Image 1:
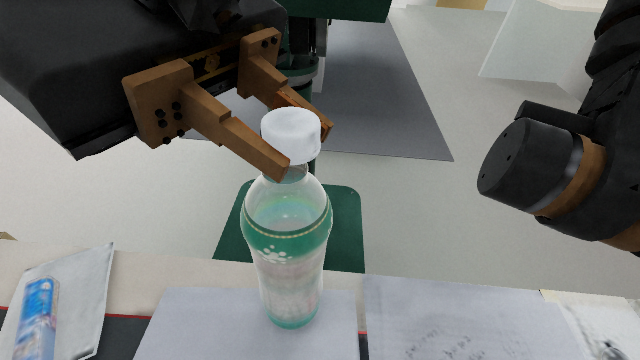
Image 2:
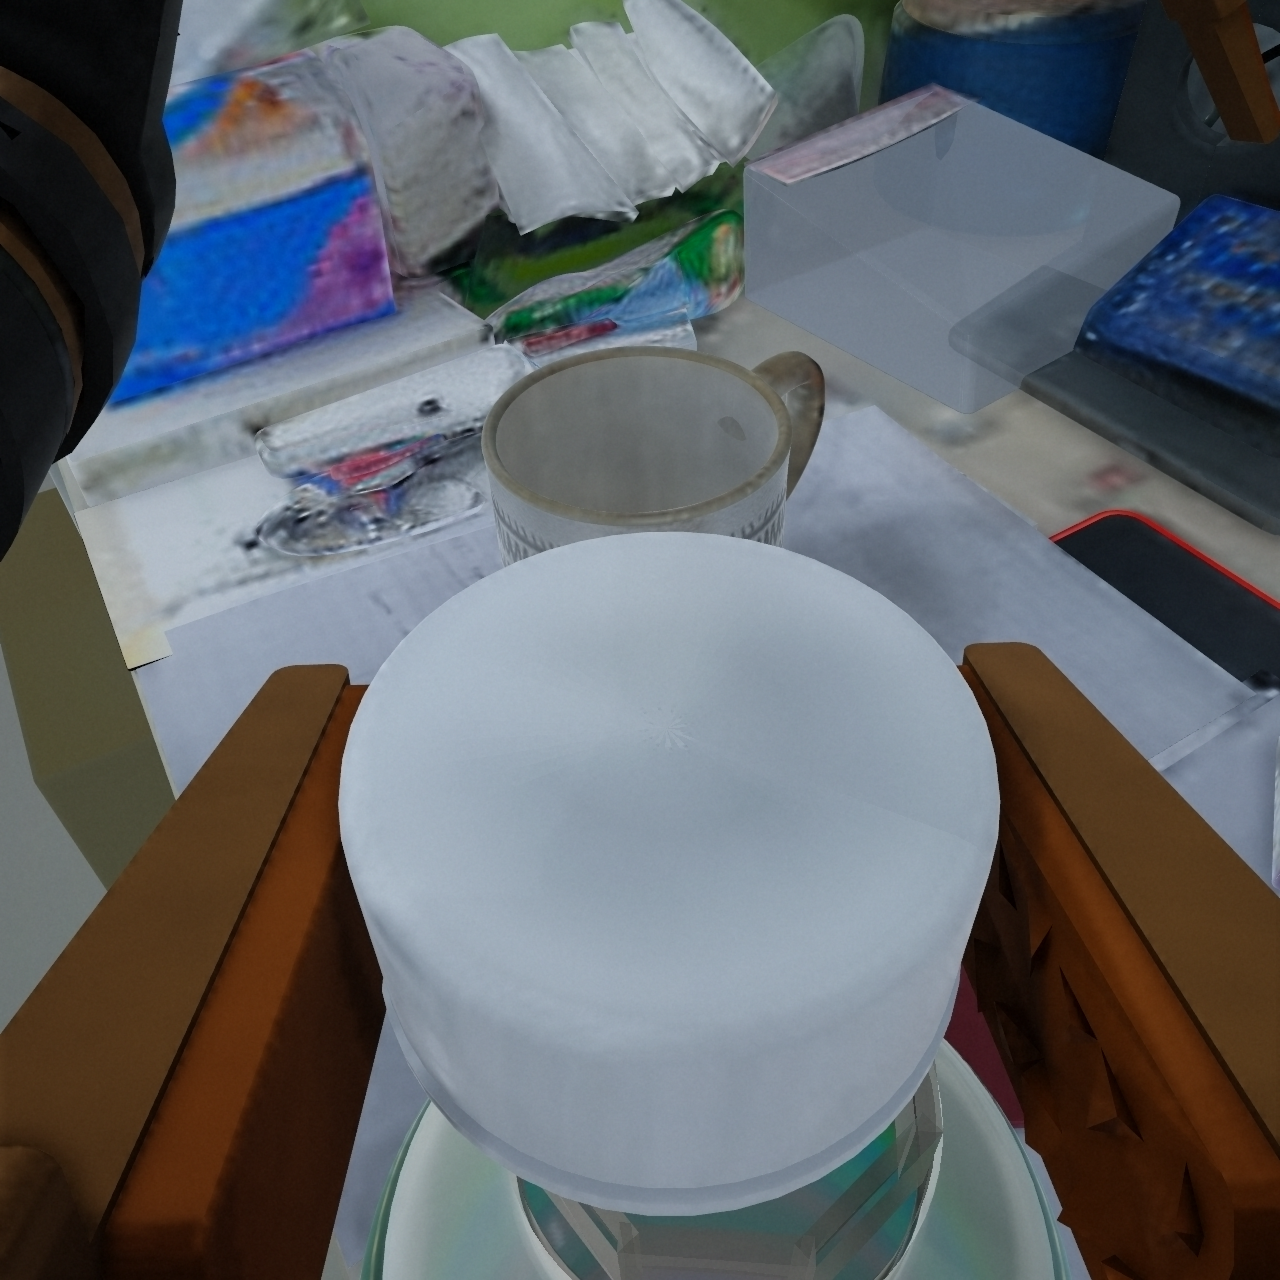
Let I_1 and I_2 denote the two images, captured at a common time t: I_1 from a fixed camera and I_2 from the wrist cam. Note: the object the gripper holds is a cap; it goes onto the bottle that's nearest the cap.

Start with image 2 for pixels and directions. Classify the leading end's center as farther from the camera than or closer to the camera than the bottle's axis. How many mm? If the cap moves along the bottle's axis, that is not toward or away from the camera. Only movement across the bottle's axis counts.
3 mm farther

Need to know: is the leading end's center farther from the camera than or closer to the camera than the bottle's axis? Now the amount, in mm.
3 mm farther

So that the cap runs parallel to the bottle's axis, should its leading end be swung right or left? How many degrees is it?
0°

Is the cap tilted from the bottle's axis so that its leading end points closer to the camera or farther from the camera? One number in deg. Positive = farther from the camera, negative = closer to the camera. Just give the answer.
0
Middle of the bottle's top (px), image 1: [284, 156]
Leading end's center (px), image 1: [291, 146]
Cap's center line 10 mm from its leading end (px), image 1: [291, 131]
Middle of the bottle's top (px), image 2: [720, 1030]
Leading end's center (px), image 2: [667, 919]
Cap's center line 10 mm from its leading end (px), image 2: [666, 809]
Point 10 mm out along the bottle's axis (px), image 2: [724, 938]
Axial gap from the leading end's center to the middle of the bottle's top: 6 mm
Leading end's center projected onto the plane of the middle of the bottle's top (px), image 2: [668, 976]
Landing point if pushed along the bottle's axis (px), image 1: [292, 156]
